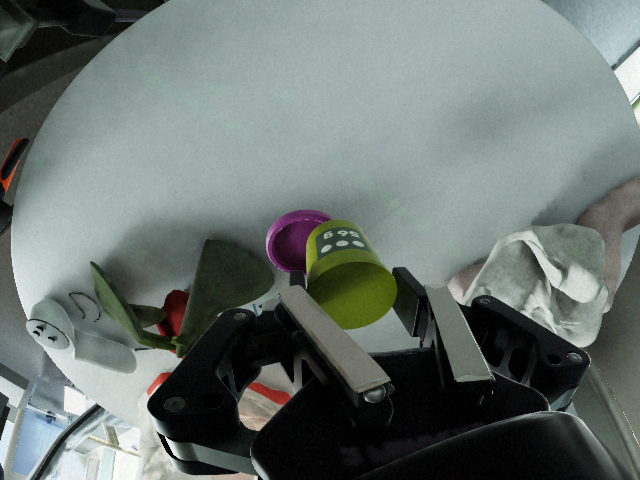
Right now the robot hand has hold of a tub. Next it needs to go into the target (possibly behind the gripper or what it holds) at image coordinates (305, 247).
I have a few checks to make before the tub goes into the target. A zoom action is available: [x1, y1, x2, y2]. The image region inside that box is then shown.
[260, 100, 490, 330]
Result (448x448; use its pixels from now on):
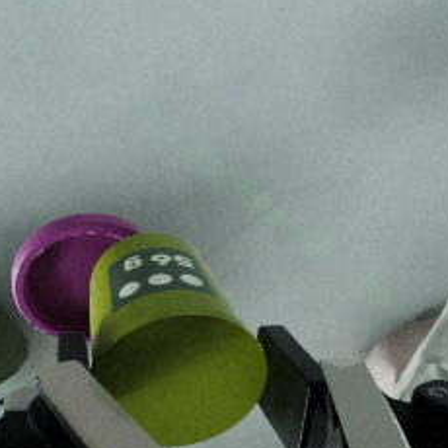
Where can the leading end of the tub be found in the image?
[148, 281]
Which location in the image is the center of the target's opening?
[89, 288]
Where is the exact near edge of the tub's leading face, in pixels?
[141, 231]
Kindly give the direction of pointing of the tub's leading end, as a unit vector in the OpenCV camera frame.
[-0.09, -0.54, 0.83]
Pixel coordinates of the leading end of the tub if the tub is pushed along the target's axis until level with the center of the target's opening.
[146, 274]
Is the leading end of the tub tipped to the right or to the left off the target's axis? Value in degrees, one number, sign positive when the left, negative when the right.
-1
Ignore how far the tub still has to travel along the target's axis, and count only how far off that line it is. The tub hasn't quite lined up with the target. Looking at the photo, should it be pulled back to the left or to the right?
It should be pulled back to the left.
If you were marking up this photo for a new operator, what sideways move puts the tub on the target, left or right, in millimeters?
Left, 19.0 mm
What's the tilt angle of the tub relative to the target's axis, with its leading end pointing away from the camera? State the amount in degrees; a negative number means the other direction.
5
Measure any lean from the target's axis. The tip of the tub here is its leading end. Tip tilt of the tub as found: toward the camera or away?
As found, the tip is tilted 5° away from the camera.
